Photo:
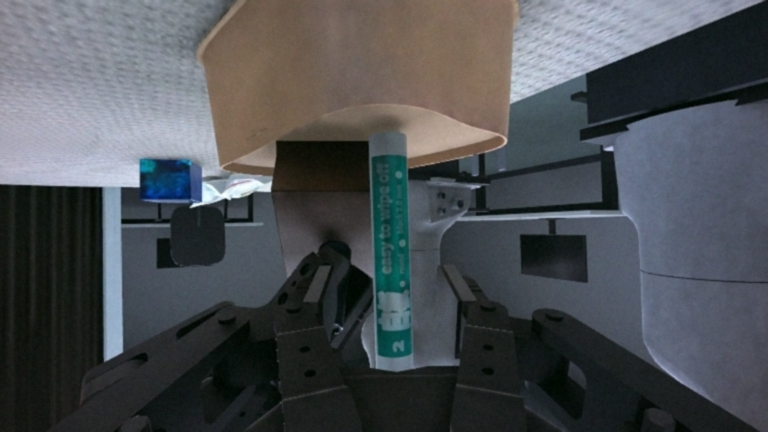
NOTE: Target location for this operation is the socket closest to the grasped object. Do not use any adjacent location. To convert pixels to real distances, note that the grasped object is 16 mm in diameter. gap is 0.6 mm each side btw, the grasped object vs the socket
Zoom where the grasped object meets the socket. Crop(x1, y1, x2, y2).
crop(280, 190, 380, 290)
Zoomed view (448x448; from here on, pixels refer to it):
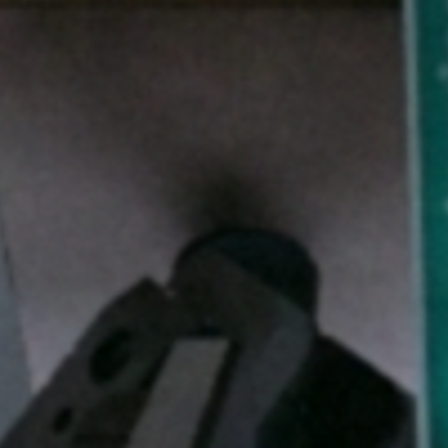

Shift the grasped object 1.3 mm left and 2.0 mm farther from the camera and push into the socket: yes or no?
No. Tilt the grasped object's tail end 6 deg right, pivoting on its leading end. Then make that move, and slide it straight in.
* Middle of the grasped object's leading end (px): (254, 272)
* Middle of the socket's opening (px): (243, 271)
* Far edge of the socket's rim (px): (243, 313)
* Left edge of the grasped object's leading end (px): (187, 268)
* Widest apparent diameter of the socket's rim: 144 px
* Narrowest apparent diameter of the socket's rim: 86 px
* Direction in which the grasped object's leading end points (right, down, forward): [0.01, -0.74, 0.67]
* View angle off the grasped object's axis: 54 deg
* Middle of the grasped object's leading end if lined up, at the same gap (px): (243, 282)
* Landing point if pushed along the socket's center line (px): (254, 261)
